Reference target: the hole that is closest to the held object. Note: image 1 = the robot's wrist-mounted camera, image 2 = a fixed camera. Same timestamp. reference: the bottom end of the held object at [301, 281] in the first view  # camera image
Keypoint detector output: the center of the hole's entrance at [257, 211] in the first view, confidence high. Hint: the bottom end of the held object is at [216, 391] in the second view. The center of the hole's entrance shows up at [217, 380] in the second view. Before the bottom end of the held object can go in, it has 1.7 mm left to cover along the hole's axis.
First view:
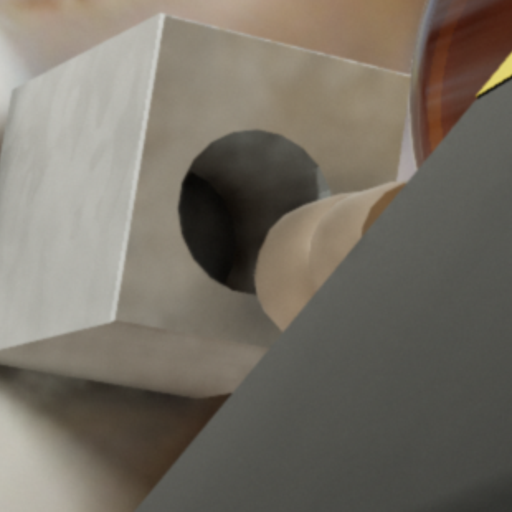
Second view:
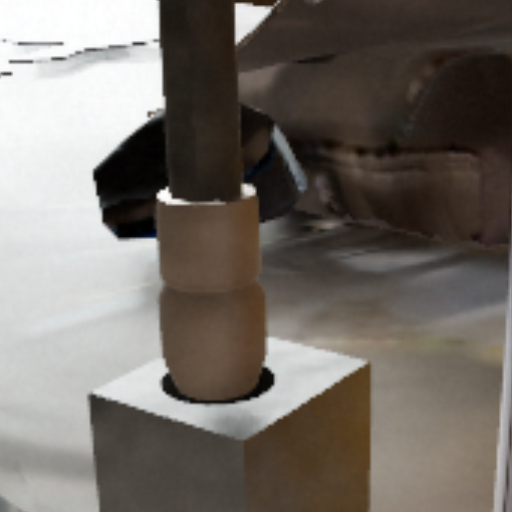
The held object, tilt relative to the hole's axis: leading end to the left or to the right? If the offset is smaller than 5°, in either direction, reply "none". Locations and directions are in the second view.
none

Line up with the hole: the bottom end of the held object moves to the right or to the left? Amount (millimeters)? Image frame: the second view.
0.2 mm right

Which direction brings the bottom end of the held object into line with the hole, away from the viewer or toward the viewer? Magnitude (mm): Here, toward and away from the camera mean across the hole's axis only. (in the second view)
7.4 mm away
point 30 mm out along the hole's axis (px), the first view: [399, 168]
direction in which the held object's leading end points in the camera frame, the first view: [-0.52, 0.17, 0.84]
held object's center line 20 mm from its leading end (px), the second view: [208, 238]
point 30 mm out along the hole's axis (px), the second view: [207, 157]
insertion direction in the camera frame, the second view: [0.05, 0.93, 0.36]
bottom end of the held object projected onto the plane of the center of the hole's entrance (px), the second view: [217, 404]
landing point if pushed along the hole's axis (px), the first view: [293, 283]

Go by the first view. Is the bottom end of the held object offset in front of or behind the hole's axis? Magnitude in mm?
1.6 mm behind

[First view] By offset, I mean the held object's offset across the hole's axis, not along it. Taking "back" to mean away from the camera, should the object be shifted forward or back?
forward
